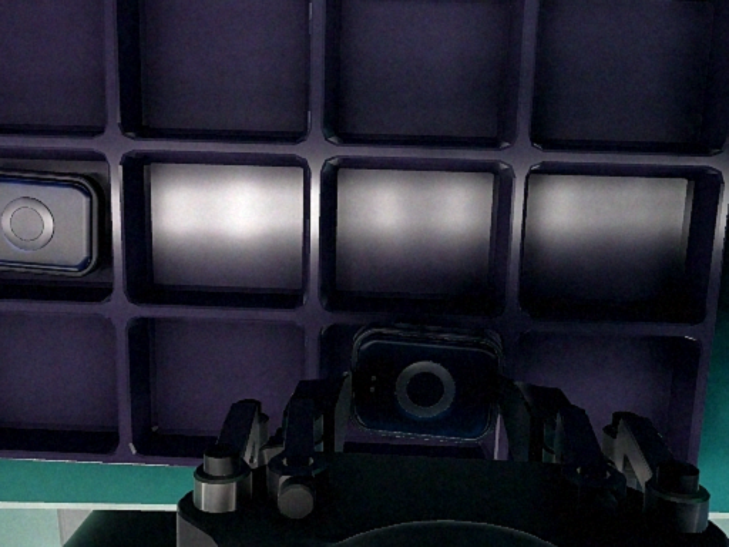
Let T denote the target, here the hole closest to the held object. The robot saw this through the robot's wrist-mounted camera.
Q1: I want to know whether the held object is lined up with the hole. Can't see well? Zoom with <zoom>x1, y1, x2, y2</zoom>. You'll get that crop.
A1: <zoom>200, 140, 570, 510</zoom>
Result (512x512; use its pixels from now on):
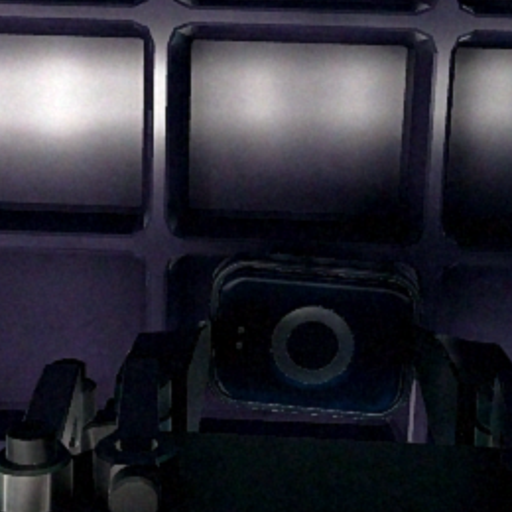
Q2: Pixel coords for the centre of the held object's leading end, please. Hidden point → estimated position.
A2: (310, 329)
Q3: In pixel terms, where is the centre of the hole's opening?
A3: (288, 358)
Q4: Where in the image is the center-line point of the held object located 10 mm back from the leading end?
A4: (312, 344)
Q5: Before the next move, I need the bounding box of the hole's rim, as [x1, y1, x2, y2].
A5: [161, 252, 422, 461]
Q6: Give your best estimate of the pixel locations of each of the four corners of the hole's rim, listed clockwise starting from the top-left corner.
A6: (165, 252), (422, 262), (408, 461), (161, 450)
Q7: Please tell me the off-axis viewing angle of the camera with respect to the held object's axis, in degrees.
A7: 22 degrees
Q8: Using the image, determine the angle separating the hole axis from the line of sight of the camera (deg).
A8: 21 degrees
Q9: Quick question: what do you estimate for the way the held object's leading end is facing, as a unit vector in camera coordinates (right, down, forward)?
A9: [0.05, -0.22, 0.97]
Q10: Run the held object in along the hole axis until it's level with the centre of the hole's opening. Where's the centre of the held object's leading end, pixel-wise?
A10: (307, 310)
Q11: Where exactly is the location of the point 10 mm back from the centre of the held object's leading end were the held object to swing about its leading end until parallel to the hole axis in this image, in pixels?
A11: (313, 343)
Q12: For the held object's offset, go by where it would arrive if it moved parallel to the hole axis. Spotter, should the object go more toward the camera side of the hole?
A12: No
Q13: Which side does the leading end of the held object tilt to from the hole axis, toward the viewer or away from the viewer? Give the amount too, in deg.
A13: toward, 2 degrees
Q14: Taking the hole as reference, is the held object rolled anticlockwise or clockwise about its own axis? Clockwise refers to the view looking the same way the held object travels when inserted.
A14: clockwise
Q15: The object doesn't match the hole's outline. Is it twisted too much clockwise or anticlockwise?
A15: clockwise
